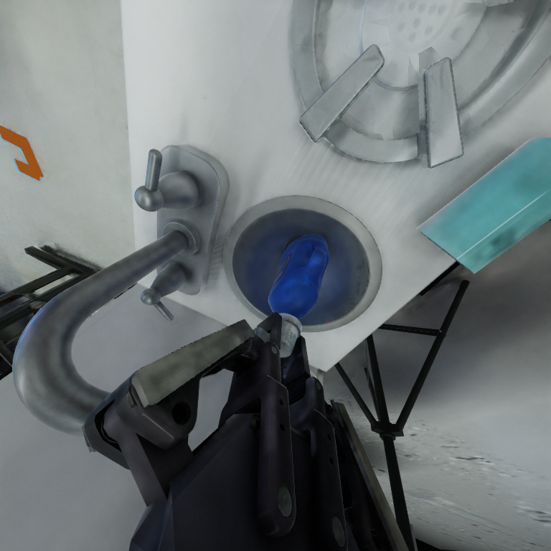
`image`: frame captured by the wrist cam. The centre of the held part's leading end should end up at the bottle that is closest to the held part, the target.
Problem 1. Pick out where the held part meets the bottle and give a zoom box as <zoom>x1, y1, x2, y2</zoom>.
<zoom>250, 260, 350, 360</zoom>
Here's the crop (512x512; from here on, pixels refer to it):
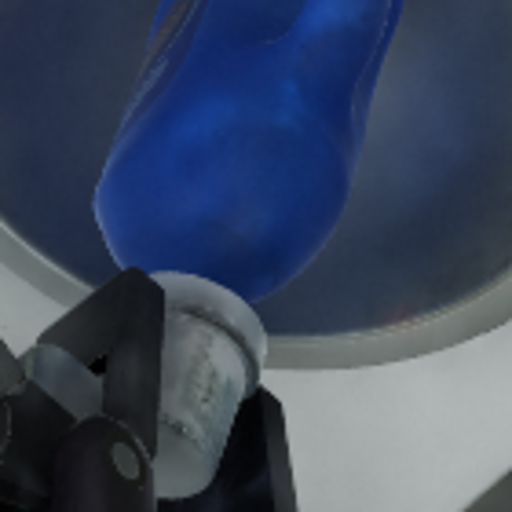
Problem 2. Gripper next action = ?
Swing the held part's rear end 2° right, pivoting on its leading end. Move the held part 2.9 mm towards the camera. Then guide it straight on.
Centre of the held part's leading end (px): [187, 329]
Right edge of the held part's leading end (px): [265, 353]
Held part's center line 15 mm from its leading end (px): [164, 404]
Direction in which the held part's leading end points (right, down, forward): [0.28, -0.55, 0.79]
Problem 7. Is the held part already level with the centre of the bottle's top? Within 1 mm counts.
No
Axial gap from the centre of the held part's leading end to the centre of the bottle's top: 12.4 mm
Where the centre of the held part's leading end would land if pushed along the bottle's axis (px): [201, 275]
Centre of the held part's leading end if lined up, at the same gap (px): [194, 318]
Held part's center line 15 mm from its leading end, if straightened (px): [168, 403]
